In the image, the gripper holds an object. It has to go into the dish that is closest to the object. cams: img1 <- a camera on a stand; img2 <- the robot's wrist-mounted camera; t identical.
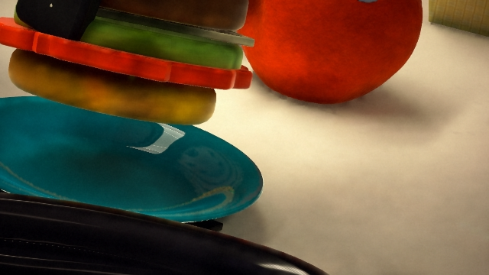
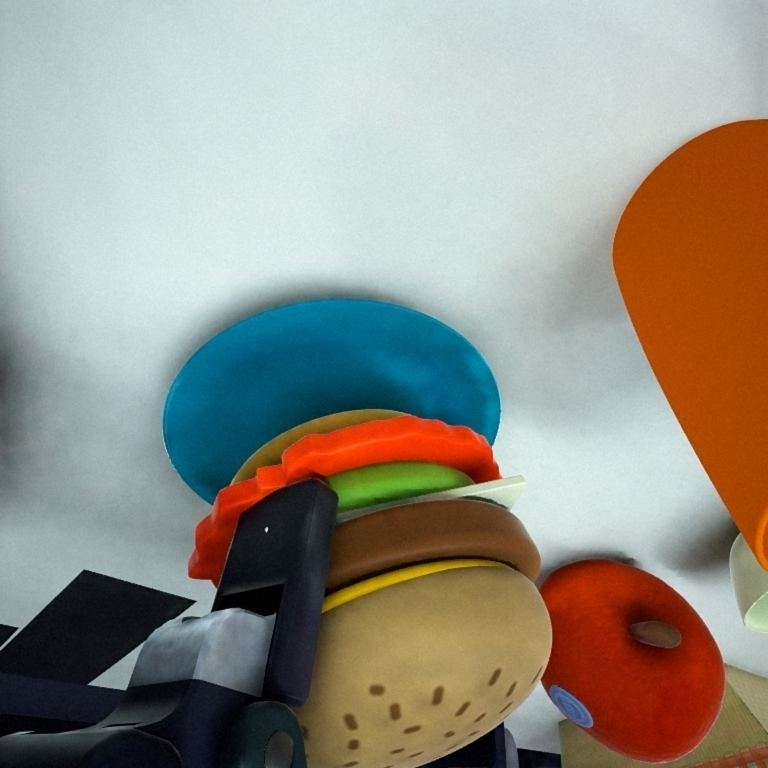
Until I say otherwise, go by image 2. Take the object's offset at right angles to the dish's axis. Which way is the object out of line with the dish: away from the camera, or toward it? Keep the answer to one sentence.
It is out of line toward the camera.
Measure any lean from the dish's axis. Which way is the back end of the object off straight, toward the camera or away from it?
Away from the camera, by 5°.
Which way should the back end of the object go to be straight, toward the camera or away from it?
Toward the camera, by 5°.
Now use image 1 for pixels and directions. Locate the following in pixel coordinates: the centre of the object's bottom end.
(109, 104)
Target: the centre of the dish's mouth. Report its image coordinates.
(104, 151)
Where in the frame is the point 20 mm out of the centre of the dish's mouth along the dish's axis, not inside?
(115, 89)
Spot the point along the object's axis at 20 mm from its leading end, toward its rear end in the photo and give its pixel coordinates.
(122, 38)
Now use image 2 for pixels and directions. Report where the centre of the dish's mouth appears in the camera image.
(338, 441)
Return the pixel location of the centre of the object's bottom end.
(340, 479)
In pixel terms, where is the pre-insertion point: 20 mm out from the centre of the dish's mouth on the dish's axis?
(343, 496)
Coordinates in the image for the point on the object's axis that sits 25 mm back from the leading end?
(363, 563)
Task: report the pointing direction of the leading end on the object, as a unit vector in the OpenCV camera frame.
[-0.28, -0.69, 0.67]
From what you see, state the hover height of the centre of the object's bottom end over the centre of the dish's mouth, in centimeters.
1.52
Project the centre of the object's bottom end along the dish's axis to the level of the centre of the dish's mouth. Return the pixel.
(337, 439)
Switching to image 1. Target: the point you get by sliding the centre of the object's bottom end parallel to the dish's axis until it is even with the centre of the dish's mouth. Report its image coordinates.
(100, 151)
